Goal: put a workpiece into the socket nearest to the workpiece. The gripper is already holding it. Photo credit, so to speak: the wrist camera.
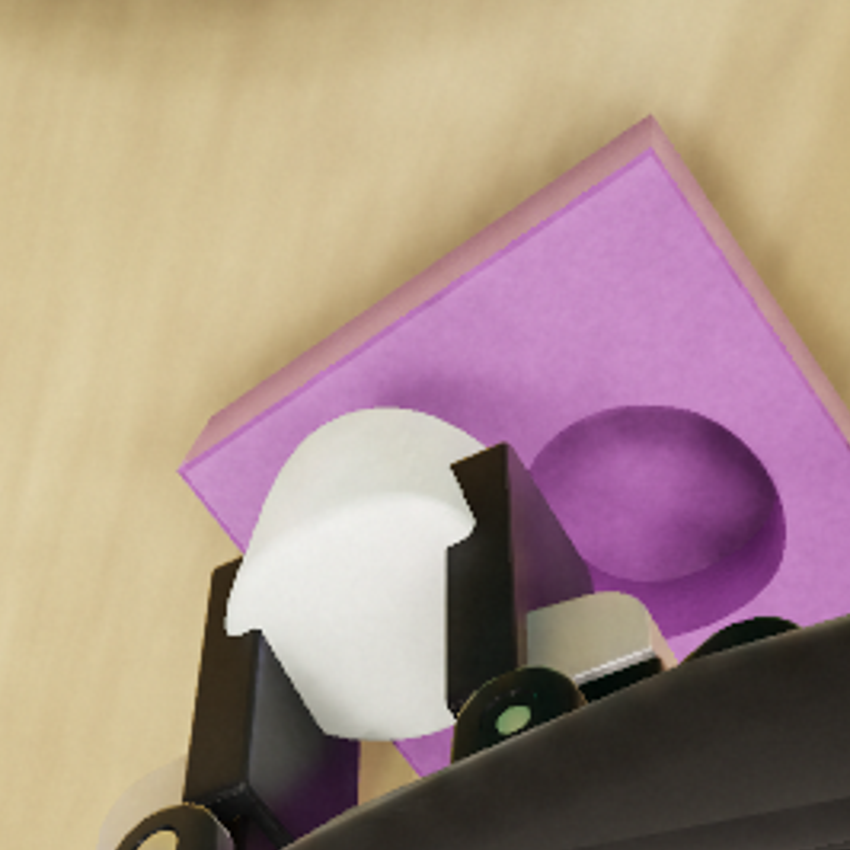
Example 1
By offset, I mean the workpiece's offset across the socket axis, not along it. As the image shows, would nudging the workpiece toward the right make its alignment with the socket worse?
No
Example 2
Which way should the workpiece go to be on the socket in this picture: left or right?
right
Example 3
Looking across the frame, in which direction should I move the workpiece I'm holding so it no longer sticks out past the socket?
To the right.
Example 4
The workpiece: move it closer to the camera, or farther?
Farther
